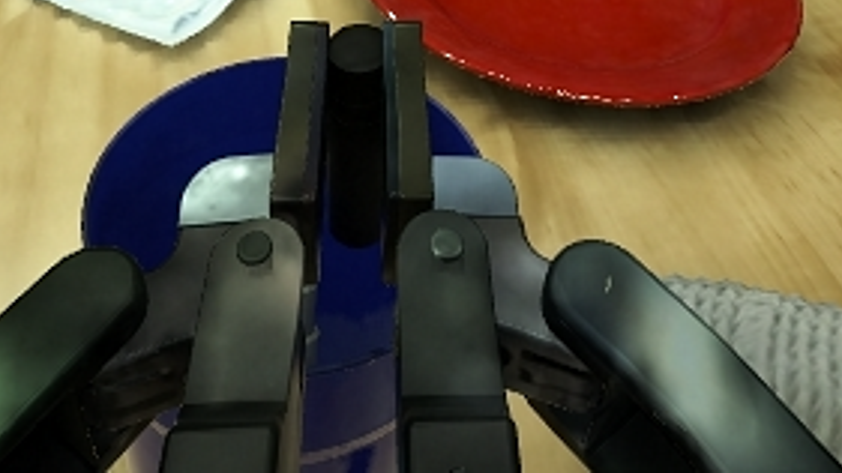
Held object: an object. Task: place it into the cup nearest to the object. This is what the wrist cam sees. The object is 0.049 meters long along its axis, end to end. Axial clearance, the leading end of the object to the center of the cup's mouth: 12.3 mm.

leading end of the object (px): (358, 219)
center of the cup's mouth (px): (294, 184)
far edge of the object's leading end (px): (359, 192)
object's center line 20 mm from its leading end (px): (359, 154)
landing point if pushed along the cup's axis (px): (354, 264)
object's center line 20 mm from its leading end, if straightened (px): (365, 141)
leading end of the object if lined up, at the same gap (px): (296, 142)
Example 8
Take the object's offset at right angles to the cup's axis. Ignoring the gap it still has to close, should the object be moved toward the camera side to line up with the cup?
No
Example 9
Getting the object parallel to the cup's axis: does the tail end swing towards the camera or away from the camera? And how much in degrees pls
8.5° away
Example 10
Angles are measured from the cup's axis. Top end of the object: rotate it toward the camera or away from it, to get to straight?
Away
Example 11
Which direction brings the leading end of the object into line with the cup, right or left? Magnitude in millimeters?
13.6 mm left
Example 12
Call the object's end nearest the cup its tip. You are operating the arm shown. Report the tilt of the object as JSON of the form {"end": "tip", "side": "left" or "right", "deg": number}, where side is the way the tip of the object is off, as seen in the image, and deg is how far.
{"end": "tip", "side": "right", "deg": 3.3}
